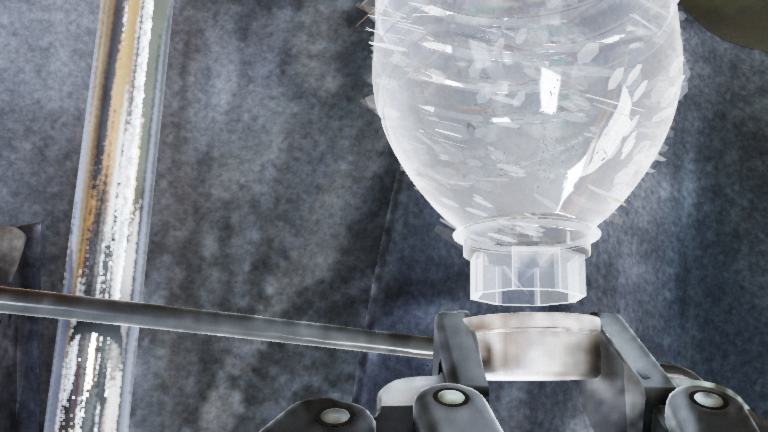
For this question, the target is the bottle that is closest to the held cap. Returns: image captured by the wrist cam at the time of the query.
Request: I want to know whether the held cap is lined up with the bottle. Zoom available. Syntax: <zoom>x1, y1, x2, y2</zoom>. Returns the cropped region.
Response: <zoom>410, 182, 660, 432</zoom>
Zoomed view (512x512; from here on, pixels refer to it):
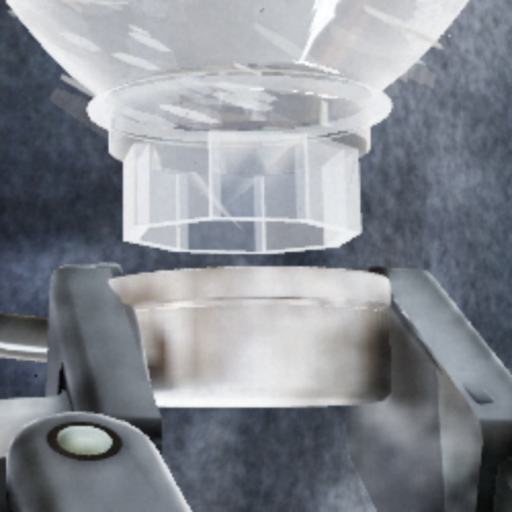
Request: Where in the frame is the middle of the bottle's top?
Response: (239, 236)
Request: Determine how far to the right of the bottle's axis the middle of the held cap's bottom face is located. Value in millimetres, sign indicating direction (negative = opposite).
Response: +0.3
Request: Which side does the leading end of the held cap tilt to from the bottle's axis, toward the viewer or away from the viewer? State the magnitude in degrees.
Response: 2 degrees toward
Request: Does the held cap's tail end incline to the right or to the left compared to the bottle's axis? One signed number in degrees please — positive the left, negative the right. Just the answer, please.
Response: -1
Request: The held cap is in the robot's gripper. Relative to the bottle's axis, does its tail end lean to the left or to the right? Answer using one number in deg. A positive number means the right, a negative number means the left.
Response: +1
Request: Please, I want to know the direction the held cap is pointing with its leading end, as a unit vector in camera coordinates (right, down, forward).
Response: [0.00, -0.97, 0.24]
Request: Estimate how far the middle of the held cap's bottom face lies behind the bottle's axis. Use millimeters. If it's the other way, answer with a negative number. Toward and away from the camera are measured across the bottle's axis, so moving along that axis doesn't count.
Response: +7.0
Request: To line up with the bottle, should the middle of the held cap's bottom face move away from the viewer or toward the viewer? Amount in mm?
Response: 7.0 mm toward
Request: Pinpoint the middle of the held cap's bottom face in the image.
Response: (243, 282)
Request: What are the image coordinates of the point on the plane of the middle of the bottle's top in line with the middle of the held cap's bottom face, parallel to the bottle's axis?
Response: (242, 247)
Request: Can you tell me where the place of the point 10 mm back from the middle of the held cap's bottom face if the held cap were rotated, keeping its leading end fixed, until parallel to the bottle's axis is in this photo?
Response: (245, 383)
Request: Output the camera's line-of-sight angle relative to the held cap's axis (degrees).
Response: 84
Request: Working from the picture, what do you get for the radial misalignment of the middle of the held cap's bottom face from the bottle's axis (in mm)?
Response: 7.0
